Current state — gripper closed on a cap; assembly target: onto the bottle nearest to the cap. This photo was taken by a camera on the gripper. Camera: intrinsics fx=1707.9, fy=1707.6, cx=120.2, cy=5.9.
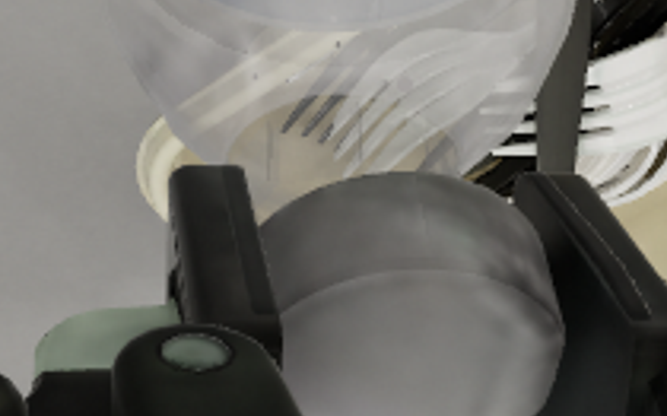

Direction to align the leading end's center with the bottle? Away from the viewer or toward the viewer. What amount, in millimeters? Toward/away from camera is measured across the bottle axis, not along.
Away, 6.6 mm

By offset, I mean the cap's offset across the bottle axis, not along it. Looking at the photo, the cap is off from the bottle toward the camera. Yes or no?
Yes

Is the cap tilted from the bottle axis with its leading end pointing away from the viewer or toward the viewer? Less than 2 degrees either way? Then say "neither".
neither

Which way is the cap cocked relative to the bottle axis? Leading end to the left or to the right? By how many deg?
Left, 5 degrees

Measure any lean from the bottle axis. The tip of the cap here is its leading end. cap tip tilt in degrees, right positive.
-5

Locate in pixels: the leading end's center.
(385, 273)

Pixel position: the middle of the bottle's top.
(343, 242)

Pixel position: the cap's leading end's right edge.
(543, 259)

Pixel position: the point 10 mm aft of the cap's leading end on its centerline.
(400, 359)

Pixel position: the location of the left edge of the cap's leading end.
(230, 287)

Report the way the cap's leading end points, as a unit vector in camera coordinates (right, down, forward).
[-0.02, -0.66, 0.75]

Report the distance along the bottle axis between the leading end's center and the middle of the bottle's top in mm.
9.5 mm

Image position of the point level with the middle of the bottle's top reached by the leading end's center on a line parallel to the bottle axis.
(382, 198)
